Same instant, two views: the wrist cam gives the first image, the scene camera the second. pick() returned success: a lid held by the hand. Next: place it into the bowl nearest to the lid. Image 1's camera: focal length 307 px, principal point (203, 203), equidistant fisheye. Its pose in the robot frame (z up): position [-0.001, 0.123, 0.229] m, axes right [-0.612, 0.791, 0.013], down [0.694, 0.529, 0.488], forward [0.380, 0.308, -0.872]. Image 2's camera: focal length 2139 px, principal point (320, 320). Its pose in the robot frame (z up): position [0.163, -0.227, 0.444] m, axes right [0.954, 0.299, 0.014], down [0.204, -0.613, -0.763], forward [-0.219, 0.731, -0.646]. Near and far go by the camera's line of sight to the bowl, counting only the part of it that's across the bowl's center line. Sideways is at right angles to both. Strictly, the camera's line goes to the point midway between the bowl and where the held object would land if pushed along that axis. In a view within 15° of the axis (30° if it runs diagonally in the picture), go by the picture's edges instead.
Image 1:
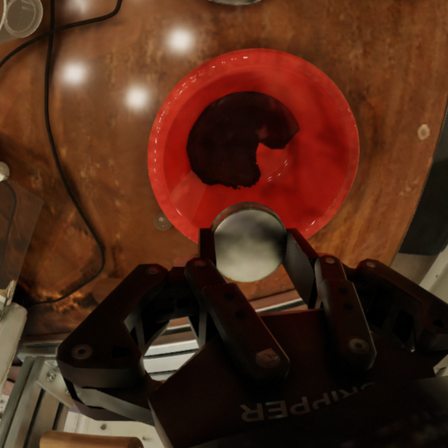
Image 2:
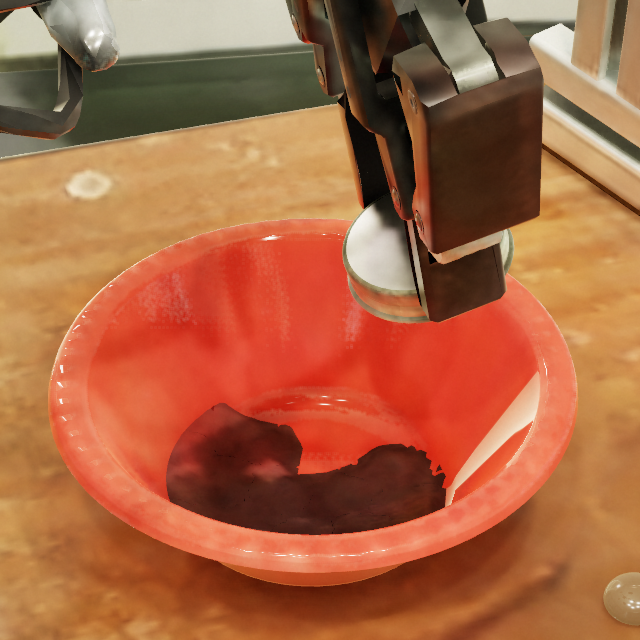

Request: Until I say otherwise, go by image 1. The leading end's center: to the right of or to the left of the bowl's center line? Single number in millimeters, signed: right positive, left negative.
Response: -22.4
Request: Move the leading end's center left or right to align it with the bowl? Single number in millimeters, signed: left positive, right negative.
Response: -22.4
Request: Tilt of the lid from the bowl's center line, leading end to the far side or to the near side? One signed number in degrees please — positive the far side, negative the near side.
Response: 16.0
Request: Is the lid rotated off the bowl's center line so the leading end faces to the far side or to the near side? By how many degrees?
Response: far side, 16.0°
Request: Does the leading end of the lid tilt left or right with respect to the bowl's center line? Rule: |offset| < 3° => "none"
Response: left
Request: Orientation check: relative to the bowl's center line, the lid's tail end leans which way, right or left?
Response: right
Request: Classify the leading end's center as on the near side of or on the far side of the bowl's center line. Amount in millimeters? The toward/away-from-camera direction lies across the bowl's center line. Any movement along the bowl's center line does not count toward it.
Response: far side, 21.8 mm
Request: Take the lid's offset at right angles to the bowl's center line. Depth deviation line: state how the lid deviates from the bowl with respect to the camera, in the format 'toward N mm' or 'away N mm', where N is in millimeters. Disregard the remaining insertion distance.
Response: away 21.8 mm
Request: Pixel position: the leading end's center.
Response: (246, 240)
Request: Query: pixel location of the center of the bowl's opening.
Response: (261, 166)
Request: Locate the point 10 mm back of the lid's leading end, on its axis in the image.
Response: (249, 246)
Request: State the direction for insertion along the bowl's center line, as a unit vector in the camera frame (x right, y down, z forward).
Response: [-0.01, -0.49, 0.87]
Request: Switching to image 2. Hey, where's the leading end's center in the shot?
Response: (430, 262)
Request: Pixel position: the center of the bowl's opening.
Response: (311, 369)
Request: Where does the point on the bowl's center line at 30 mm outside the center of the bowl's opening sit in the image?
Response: (313, 286)
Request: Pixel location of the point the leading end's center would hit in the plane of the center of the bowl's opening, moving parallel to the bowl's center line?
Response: (423, 377)
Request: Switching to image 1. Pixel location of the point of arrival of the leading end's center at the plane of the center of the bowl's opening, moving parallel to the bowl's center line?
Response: (238, 205)
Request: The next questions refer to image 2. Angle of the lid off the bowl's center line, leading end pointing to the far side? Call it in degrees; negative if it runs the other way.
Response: 5.9
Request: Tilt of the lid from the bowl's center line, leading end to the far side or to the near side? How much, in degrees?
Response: far side, 5.9°
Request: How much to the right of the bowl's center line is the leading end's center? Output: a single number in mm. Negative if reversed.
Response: 31.2
